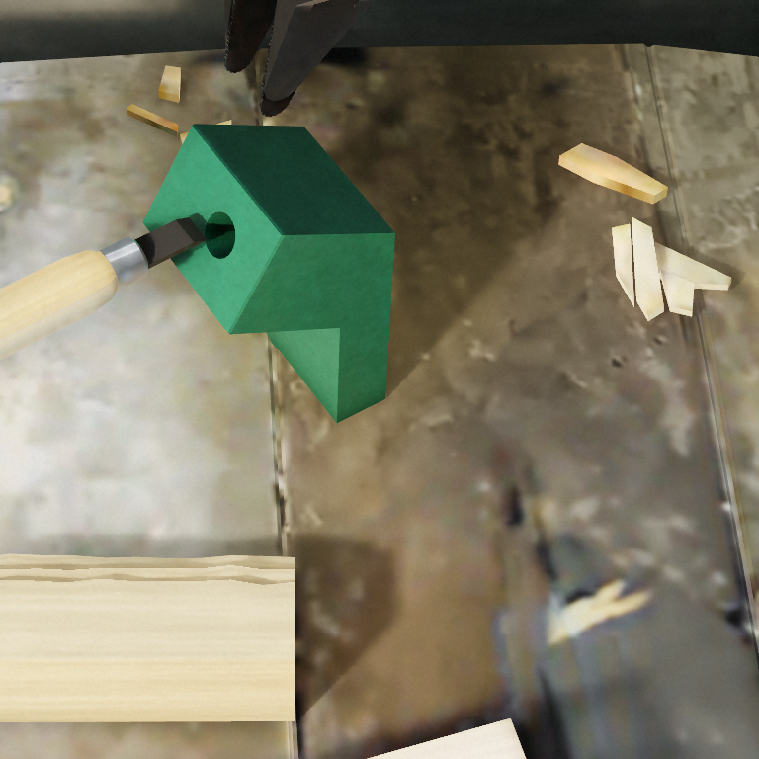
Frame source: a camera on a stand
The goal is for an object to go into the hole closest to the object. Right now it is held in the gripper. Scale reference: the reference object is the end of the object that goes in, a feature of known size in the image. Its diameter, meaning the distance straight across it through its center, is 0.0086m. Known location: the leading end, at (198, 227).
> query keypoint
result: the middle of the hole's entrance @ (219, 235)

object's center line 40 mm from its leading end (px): (20, 315)
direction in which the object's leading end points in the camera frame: [0.83, -0.45, 0.34]
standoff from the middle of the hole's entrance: 0.0039 m
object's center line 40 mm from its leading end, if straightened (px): (33, 230)
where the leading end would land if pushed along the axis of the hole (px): (213, 227)
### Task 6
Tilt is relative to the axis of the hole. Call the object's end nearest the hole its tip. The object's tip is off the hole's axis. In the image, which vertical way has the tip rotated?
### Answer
Up
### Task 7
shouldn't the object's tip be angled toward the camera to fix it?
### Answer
no
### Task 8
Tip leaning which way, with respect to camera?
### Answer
Toward the camera.
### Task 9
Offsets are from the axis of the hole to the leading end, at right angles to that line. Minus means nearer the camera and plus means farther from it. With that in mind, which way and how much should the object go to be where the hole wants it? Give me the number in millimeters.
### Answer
-2.0 mm
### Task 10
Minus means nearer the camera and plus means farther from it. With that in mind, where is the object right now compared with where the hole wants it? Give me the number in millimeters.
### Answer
+2.0 mm
